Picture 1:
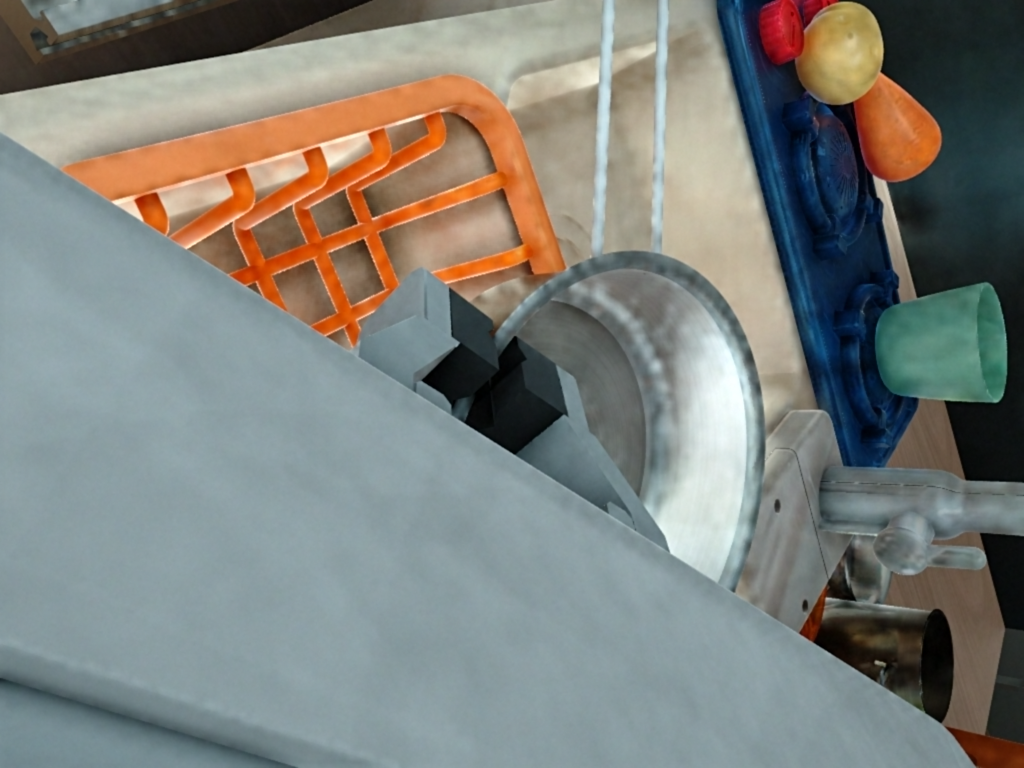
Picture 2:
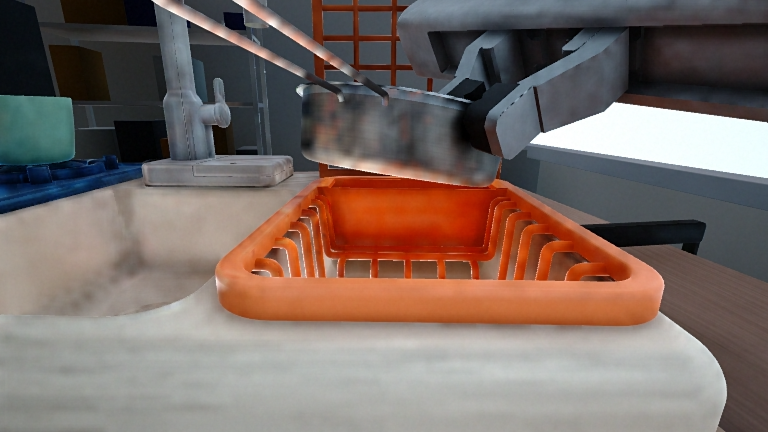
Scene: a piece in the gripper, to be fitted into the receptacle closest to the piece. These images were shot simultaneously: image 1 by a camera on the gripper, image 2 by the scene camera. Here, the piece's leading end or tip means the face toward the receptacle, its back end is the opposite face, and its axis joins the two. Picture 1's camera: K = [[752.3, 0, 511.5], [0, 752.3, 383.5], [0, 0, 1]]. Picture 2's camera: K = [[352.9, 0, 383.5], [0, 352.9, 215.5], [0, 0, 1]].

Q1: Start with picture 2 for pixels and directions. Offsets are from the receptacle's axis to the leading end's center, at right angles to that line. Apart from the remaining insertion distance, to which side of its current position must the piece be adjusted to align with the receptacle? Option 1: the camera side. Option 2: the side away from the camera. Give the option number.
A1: 1
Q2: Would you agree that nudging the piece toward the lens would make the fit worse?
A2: No
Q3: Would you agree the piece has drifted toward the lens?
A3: No
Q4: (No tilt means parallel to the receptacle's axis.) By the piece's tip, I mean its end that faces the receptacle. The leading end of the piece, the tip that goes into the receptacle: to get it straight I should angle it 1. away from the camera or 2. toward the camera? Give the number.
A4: 1
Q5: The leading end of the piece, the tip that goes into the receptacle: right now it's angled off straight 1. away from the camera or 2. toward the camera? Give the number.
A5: 2
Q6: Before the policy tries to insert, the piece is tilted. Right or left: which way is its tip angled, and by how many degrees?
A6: Left, 8.0 degrees
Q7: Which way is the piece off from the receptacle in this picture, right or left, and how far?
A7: Left, 10 mm
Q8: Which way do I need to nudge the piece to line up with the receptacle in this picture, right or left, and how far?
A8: Right, 10 mm
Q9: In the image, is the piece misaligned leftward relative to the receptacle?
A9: Yes
